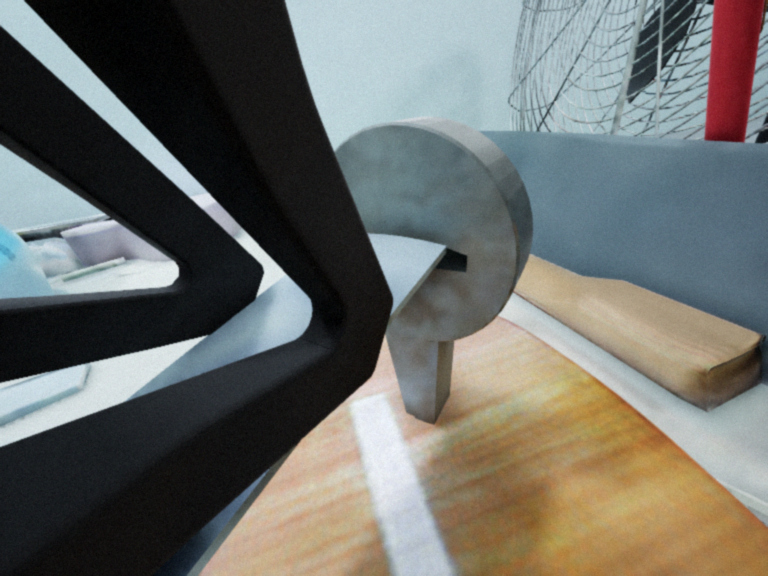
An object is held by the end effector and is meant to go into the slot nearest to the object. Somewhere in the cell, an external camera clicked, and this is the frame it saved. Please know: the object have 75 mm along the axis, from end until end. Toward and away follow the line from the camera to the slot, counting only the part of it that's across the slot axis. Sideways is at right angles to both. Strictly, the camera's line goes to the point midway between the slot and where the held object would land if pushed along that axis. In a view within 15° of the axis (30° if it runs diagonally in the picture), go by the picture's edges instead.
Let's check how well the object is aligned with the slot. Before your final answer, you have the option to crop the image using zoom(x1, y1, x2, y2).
zoom(240, 60, 600, 420)
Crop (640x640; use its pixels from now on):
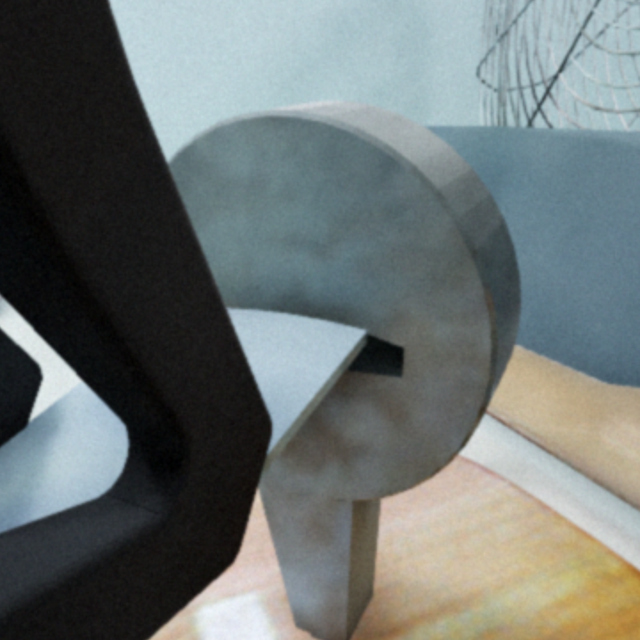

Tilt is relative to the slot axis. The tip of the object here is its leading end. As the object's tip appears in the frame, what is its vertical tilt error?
Tip tilted up

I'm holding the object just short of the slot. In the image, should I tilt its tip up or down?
Down

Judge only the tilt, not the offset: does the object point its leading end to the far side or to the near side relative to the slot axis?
near side

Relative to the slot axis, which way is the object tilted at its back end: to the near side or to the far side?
far side

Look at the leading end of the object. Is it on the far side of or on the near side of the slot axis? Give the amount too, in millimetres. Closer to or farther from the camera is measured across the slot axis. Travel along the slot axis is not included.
0.1 mm to the far side
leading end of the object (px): (260, 320)
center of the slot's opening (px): (280, 338)
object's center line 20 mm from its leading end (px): (178, 398)
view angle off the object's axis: 45.6 degrees
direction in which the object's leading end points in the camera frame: [0.52, -0.59, 0.61]
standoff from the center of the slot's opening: 1.5 mm
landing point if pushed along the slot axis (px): (265, 317)
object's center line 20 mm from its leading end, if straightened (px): (174, 379)
